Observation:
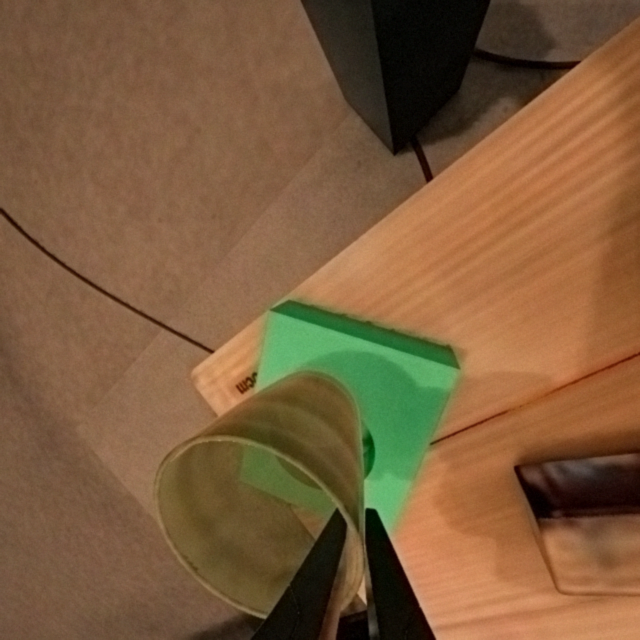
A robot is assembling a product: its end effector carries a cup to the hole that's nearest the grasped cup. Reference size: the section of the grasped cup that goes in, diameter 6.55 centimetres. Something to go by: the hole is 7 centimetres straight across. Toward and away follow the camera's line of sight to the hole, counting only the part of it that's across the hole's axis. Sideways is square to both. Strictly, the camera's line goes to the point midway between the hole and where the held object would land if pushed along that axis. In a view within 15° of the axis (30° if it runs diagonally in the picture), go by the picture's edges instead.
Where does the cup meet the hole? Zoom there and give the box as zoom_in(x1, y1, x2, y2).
zoom_in(90, 210, 480, 600)
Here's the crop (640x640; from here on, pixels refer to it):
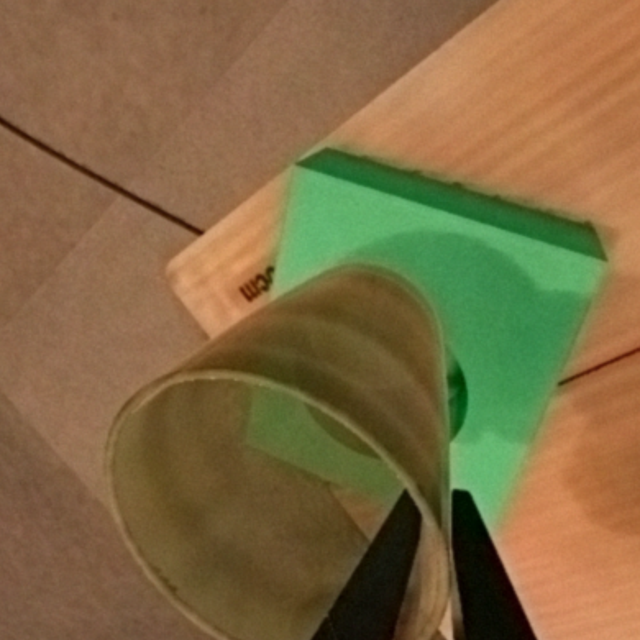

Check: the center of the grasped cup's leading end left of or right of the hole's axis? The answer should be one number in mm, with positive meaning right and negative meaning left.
-12.0

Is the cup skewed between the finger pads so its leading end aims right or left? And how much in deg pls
7 degrees right

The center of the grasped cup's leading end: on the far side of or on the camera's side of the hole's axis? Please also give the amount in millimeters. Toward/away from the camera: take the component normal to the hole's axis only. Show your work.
Leading end at (369, 327), hole at (377, 386)
Gap along the axis ≈ 4.7 mm
Pushed straight in, it lands at (372, 320)
Its miss has a component of 55.9 px towards the camera
Scale that way ≈ 2.16 px/mm
Offset = 55.9 / 2.16 = 25.9 mm
Final answer: 25.9 mm to the camera's side

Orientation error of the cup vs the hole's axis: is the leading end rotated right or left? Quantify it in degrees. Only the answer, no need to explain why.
0 degrees

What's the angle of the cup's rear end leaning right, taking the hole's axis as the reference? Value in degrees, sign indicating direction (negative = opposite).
0
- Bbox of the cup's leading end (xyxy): [302, 260, 440, 389]
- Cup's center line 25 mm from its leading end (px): (347, 369)
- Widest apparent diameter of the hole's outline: 183 px
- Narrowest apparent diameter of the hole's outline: 145 px
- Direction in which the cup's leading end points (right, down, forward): [0.27, -0.26, 0.93]
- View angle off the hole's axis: 41 degrees
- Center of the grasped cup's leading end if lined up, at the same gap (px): (373, 394)
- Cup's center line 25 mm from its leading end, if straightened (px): (347, 369)
